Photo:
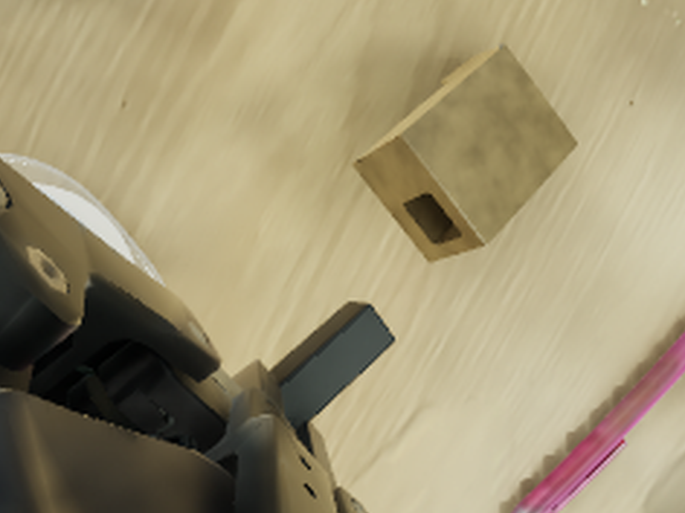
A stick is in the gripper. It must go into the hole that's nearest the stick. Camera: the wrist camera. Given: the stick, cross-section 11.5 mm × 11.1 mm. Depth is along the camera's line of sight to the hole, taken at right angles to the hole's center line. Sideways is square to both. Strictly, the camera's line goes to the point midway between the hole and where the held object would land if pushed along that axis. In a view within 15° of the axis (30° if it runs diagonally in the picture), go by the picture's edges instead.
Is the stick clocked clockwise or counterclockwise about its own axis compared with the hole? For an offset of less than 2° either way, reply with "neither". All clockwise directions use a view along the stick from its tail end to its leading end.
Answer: Clockwise

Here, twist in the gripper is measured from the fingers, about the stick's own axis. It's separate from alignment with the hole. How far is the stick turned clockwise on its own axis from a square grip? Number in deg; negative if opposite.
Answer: 7

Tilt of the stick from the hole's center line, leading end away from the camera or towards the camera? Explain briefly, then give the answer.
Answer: If it were straight, the stick would be seen about 66° from end-on
It's seen about 71° from end-on
Its tail end leans 71 - 66 = 5° away from the camera, so its leading end points towards the camera
So: Towards

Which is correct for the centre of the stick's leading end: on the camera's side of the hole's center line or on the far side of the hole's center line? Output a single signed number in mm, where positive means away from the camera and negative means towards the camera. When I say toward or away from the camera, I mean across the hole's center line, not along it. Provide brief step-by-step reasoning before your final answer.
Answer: Leading end at (373, 319), hole at (431, 219)
Gap along the axis ≈ 29.6 mm
Pushed straight in, it lands at (452, 239)
Its miss has a component of 0.4 px towards the camera
Scale that way ≈ 2.23 px/mm
Offset = 0.4 / 2.23 = 0.2 mm
So: -0.2

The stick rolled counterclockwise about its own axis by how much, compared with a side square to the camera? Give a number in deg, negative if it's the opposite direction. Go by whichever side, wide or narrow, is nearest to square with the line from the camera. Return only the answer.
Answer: -22

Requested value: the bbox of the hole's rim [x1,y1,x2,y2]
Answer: [401, 191, 463, 246]

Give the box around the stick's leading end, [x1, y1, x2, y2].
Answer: [348, 298, 399, 340]

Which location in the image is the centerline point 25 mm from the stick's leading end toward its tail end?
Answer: (291, 393)

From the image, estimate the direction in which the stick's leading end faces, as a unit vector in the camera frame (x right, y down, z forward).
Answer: [0.71, -0.60, 0.35]

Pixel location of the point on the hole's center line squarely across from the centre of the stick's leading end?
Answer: (351, 298)

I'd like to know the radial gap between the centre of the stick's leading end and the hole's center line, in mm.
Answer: 6.8 mm
